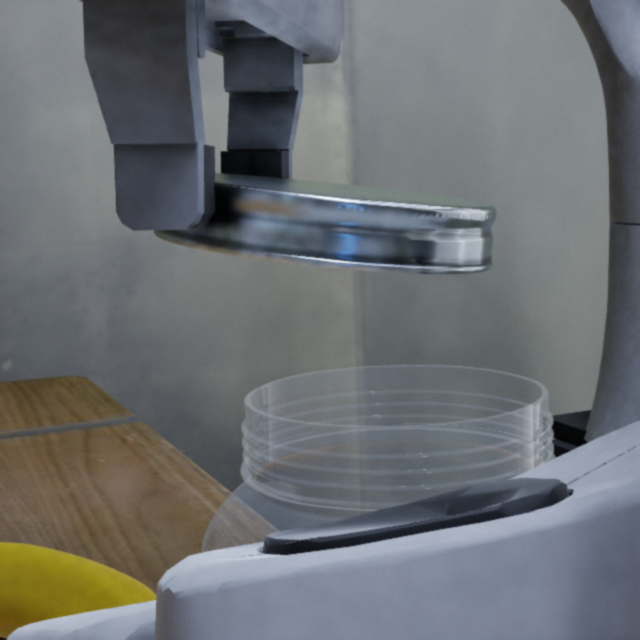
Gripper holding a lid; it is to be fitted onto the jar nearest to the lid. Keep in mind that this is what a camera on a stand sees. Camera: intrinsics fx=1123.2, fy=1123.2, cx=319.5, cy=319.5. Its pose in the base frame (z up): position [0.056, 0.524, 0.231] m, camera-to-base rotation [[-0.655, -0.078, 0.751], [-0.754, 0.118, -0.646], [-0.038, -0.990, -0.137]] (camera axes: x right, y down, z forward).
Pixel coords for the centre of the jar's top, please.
[394, 391]
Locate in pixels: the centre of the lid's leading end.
[323, 249]
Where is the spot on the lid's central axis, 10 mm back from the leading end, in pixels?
[327, 208]
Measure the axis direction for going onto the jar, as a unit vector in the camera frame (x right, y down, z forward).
[0.04, 0.99, 0.14]
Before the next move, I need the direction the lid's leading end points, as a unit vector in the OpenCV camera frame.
[-0.10, 0.98, 0.16]
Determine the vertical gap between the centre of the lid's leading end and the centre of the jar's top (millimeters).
37 mm
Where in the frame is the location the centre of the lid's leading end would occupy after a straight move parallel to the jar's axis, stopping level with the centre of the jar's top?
[328, 394]
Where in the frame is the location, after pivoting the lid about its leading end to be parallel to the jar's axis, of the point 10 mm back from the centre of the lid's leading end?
[321, 208]
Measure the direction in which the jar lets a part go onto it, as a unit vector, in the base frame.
[0.00, 0.00, -1.00]
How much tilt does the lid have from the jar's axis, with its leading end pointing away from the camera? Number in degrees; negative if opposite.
+0.9
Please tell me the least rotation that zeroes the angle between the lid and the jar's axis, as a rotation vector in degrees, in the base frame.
[-5, 6, 0]
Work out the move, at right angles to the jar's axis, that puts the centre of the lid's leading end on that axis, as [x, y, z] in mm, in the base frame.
[-11.1, -12.6, 0.0]
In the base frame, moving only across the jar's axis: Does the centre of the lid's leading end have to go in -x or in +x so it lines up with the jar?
-x
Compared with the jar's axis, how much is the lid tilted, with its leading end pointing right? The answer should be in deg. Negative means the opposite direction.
-8.0
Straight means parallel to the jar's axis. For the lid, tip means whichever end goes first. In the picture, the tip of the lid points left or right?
left
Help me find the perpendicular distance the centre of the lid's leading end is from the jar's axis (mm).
17 mm
